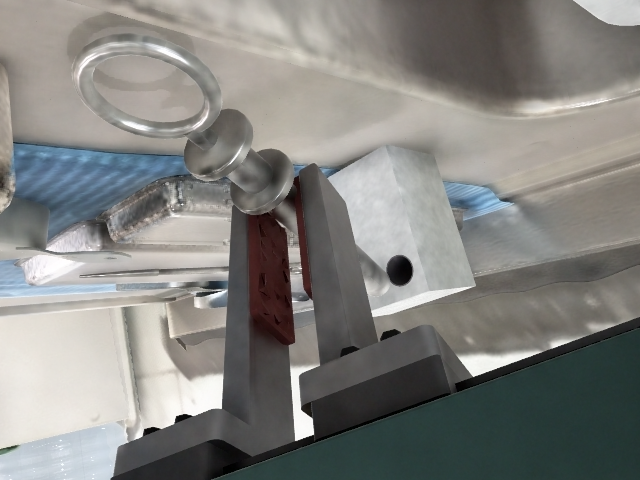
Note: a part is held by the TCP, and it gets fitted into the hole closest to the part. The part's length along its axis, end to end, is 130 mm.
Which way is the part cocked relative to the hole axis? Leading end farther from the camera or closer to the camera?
Farther
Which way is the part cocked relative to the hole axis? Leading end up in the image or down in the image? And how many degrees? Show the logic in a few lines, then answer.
Leading end at (378, 284)
50 mm back along its center line: (309, 226)
If it were straight, that would be at (276, 293)
The difference has a component of 64.4 px up in the image
At about 3.44 px/mm, that's 64.4 / 3.44 = 18.7 mm
Its rear end leans asin(18.7 / 50) = 22° that way, so its leading end points down in the image
Answer: Down, 22°
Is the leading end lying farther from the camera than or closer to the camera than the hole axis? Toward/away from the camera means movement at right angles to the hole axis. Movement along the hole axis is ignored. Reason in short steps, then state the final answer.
Leading end at (378, 284), hole at (399, 270)
Gap along the axis ≈ 18.6 mm
Pushed straight in, it lands at (408, 282)
Its miss has a component of 7.5 px closer to the camera
Scale that way ≈ 2.18 px/mm
Offset = 7.5 / 2.18 = 3.4 mm
Answer: Closer
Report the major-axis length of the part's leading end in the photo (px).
28 px
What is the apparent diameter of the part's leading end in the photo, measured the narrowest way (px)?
24 px
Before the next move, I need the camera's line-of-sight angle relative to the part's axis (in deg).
31°
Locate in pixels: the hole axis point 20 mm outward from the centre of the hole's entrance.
(367, 272)
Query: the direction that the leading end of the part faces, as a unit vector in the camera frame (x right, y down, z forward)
[0.48, 0.40, 0.78]
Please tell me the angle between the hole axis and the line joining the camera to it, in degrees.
35°
